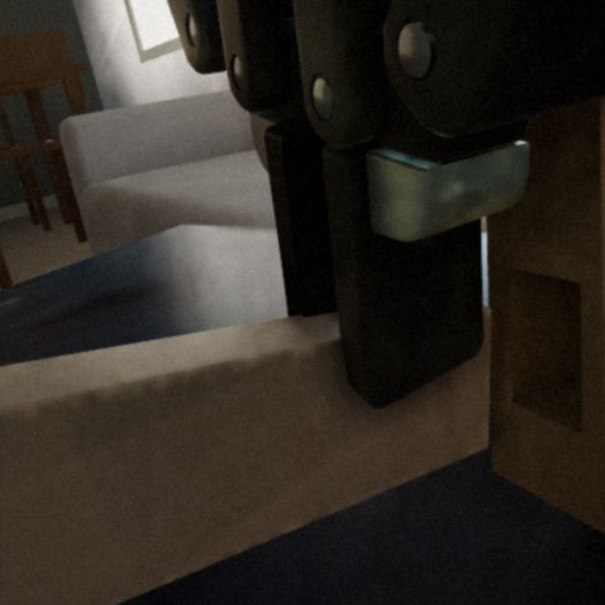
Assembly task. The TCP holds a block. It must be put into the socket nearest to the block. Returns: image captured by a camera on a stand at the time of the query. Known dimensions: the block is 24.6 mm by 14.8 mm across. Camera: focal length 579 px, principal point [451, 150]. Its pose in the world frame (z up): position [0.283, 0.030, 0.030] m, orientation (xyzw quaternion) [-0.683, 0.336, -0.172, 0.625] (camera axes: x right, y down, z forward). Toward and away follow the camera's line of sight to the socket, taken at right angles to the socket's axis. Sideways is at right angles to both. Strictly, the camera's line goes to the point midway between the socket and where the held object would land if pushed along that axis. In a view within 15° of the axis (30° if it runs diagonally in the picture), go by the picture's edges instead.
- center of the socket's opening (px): [544, 346]
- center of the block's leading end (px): [463, 365]
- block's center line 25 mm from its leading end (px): [342, 400]
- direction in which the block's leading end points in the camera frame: [0.77, 0.02, 0.64]
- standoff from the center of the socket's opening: 7.2 mm
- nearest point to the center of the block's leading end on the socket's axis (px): [517, 358]
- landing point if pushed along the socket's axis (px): [490, 354]
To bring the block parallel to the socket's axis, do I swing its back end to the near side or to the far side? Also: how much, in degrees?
1 degree to the near side
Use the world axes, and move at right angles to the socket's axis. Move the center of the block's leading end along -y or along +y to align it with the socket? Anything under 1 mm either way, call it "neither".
-y
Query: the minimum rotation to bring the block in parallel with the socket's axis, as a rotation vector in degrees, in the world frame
[1, -3, 2]
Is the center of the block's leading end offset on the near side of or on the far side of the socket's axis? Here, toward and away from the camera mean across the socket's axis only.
far side
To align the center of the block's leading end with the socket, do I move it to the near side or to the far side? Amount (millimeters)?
13.8 mm to the near side
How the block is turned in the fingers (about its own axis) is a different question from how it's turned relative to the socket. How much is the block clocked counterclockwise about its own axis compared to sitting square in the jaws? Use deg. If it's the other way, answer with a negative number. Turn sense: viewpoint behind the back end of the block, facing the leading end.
10
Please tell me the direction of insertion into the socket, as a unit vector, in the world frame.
[0.98, 0.00, -0.21]
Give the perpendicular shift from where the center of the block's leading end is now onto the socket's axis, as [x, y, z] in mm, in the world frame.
[1.0, -13.2, 4.6]
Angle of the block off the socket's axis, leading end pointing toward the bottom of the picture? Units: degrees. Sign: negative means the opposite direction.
4
